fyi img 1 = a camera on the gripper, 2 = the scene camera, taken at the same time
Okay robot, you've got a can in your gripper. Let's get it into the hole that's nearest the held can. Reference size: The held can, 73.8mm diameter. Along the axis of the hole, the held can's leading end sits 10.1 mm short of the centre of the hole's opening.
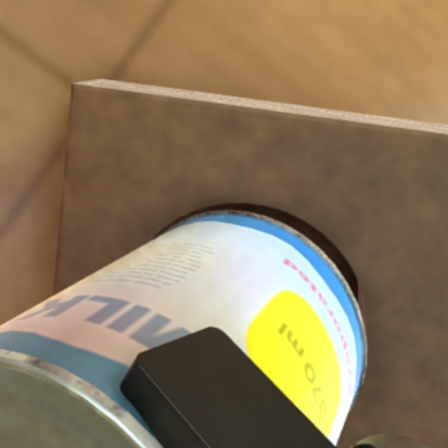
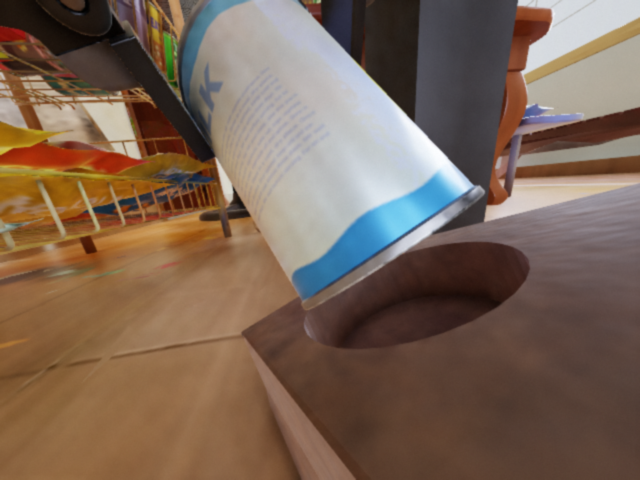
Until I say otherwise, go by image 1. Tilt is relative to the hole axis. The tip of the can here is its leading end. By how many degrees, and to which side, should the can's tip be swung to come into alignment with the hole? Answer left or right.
15 degrees, left
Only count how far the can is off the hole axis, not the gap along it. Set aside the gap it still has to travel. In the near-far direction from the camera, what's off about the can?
It's too near the camera.
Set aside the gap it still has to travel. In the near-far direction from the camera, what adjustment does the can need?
Move it farther from the camera.
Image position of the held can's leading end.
(239, 331)
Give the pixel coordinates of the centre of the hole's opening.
(241, 321)
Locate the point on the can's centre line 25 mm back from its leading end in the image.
(206, 368)
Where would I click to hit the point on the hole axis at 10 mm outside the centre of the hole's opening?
(238, 335)
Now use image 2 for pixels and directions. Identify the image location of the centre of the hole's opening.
(391, 281)
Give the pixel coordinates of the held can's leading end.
(383, 256)
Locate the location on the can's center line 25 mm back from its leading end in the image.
(347, 208)
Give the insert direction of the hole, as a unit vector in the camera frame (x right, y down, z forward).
[0.41, 0.91, 0.00]
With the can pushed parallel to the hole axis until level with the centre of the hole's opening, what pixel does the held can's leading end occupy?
(393, 279)
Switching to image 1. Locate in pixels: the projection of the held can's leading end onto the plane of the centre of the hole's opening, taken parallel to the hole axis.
(241, 317)
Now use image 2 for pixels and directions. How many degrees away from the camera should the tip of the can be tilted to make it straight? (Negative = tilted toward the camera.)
9°
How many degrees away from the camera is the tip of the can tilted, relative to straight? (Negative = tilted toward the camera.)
-9°
